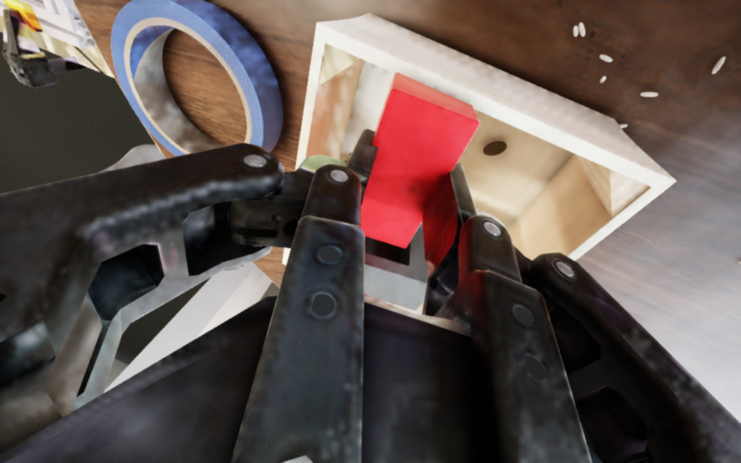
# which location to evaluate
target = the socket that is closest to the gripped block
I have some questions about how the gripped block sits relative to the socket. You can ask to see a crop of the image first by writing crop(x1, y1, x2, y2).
crop(260, 20, 540, 300)
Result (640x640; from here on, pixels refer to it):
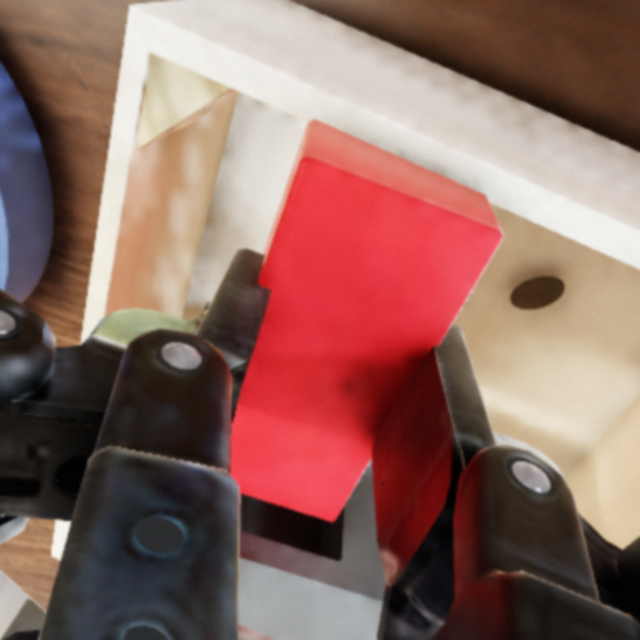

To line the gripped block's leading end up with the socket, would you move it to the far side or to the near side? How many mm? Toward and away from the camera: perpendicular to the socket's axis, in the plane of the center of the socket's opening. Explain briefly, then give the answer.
Leading end at (270, 455), socket at (274, 485)
Gap along the axis ≈ 3.8 mm
Pushed straight in, it lands at (265, 468)
Its miss has a component of 12.1 px to the far side
Scale that way ≈ 3.15 px/mm
Offset = 12.1 / 3.15 = 3.8 mm
=> near side, 3.8 mm

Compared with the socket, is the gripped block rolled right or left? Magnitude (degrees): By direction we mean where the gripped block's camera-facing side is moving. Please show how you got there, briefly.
Across its leading end, its midline runs from (203, 433) to (336, 476)
Matched to the socket, that would run from (203, 432) to (336, 477)
So it's rolled about 1° right
=> right, 1°

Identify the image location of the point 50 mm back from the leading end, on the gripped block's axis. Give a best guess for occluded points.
(374, 224)

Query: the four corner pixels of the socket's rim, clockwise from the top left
(216, 418), (346, 461), (341, 562), (187, 514)

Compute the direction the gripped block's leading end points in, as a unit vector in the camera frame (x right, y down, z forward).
[-0.30, 0.68, 0.66]

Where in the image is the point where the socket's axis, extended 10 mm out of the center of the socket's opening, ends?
(290, 450)

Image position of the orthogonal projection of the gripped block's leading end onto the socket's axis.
(280, 472)

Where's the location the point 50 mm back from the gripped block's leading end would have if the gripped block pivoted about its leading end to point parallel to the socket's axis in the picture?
(369, 223)
